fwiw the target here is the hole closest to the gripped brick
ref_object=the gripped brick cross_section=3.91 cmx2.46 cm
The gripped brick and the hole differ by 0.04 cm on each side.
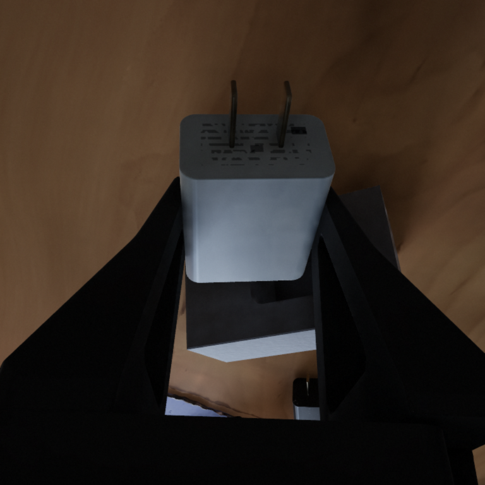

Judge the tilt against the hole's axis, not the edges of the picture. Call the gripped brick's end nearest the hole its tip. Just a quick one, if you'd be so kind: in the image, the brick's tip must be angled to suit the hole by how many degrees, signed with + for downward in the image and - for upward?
-15°

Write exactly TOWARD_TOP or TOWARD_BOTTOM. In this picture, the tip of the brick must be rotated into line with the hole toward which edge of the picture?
TOWARD_TOP

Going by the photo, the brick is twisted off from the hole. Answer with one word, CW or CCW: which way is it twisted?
CCW

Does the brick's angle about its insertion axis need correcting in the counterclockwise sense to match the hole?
No.

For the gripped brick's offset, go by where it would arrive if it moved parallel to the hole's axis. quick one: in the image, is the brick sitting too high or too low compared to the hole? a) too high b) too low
b

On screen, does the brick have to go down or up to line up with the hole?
Up

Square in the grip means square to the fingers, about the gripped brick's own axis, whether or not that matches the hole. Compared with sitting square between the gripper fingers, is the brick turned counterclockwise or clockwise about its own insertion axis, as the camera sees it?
Counterclockwise

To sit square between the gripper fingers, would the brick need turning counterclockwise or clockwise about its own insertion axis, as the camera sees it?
Clockwise

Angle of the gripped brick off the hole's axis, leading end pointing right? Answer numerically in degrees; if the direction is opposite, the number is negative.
-25

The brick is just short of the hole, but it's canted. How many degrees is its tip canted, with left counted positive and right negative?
+25°

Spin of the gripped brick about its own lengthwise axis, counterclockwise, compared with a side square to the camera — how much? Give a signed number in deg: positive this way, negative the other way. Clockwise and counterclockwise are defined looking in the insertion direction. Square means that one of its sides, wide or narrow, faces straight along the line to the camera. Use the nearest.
9

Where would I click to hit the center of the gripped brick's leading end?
(243, 251)

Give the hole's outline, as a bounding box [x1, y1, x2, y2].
[246, 223, 356, 305]

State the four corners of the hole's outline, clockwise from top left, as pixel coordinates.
(246, 245), (344, 223), (356, 286), (251, 305)

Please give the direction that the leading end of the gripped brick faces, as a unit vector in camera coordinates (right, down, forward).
[-0.06, 0.60, 0.80]

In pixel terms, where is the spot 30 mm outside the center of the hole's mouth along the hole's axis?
(272, 236)

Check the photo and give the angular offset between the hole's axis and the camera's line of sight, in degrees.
24

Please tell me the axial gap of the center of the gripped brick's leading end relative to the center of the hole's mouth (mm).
26

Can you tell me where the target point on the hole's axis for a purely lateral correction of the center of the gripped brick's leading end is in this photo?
(276, 240)

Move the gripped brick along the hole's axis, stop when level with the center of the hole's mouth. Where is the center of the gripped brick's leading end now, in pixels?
(268, 274)
